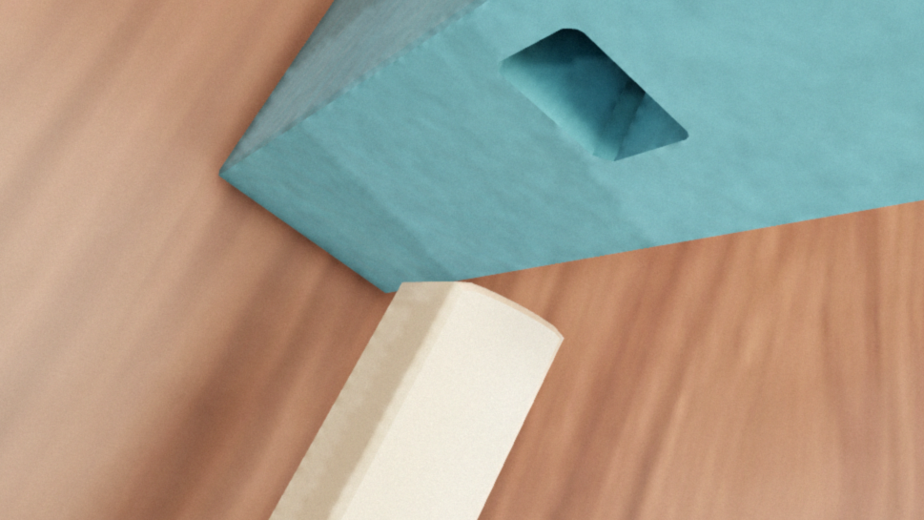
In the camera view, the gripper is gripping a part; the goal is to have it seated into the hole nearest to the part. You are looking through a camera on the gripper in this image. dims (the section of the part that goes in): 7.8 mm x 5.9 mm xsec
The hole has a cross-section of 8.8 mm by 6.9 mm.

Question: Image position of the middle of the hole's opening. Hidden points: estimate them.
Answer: [589, 100]
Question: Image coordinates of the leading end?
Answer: [490, 296]
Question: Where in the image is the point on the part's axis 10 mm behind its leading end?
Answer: [407, 465]
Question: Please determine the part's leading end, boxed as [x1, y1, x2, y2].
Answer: [413, 254, 569, 333]
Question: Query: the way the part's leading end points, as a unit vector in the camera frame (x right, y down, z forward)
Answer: [0.43, -0.82, 0.37]
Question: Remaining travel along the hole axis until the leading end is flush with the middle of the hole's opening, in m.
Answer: 0.0099 m
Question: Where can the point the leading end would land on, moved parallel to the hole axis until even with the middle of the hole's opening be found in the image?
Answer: [560, 153]
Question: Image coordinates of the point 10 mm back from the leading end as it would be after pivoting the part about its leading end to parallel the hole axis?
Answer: [407, 465]
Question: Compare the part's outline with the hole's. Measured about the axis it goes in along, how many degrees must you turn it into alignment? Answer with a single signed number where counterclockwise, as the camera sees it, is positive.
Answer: +6 degrees
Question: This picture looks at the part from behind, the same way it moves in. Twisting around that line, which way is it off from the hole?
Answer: Clockwise.
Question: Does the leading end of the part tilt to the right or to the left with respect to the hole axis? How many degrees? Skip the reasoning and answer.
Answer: 0°
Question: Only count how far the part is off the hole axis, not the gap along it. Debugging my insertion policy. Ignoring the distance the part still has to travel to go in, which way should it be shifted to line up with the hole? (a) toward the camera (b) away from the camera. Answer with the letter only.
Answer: a
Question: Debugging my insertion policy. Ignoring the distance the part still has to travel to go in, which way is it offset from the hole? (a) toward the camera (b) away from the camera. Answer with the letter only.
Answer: b
